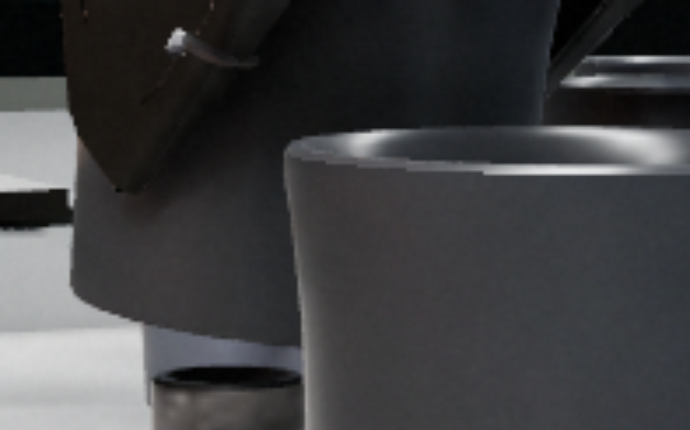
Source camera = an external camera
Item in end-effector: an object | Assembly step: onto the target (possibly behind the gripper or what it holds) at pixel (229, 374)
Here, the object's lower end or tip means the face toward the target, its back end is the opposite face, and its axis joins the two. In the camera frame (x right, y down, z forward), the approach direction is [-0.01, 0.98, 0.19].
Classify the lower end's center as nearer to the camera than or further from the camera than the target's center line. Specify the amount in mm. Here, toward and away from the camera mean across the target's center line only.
Unclear from this view: somewhere between 1.0 mm further and 14.0 mm further. I'd look again from closer, or from another side.
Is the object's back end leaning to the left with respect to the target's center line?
no
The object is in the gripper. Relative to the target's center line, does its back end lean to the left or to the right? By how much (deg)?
right, 5°
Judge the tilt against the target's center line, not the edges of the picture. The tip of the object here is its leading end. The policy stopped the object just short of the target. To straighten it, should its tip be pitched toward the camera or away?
Its tip should be pitched toward the camera.
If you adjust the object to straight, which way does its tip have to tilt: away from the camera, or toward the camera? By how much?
Toward the camera, 4 degrees
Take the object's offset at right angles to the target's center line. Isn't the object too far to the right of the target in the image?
Yes
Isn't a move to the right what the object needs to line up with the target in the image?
No
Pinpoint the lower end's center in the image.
(293, 305)
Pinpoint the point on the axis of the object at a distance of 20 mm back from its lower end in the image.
(308, 137)
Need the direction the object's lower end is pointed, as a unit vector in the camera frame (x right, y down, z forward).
[-0.11, 0.96, 0.24]
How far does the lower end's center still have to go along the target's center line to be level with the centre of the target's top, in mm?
7.1 mm
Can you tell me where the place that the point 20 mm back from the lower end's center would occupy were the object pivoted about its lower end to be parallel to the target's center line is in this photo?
(292, 135)
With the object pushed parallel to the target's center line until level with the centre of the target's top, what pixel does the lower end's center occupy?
(294, 365)
